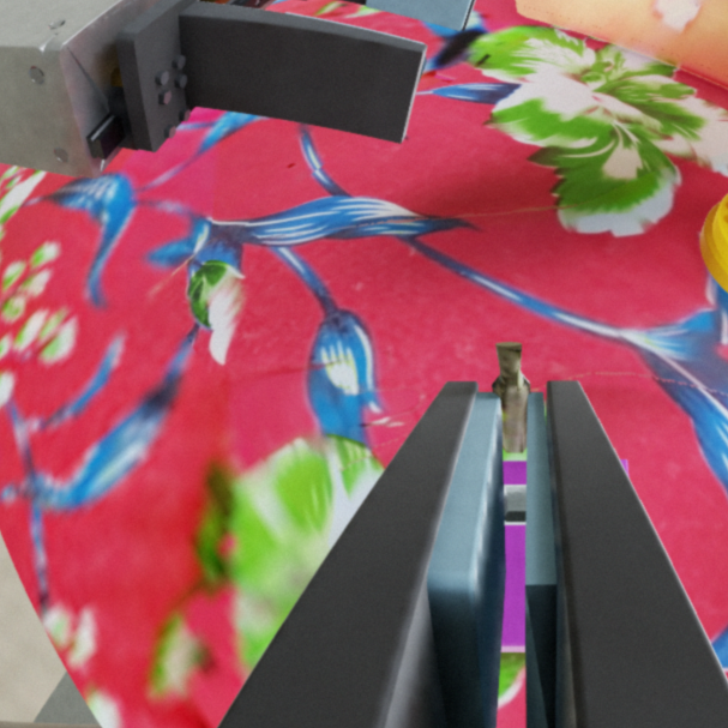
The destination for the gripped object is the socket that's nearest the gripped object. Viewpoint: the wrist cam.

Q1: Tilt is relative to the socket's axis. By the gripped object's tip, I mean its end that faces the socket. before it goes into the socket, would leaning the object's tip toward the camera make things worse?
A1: yes
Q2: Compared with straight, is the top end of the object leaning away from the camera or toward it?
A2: Away
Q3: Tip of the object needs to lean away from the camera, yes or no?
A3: Yes
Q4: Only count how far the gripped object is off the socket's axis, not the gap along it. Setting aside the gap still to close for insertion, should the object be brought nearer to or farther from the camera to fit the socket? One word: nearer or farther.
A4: nearer
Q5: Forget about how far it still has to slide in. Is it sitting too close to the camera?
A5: No
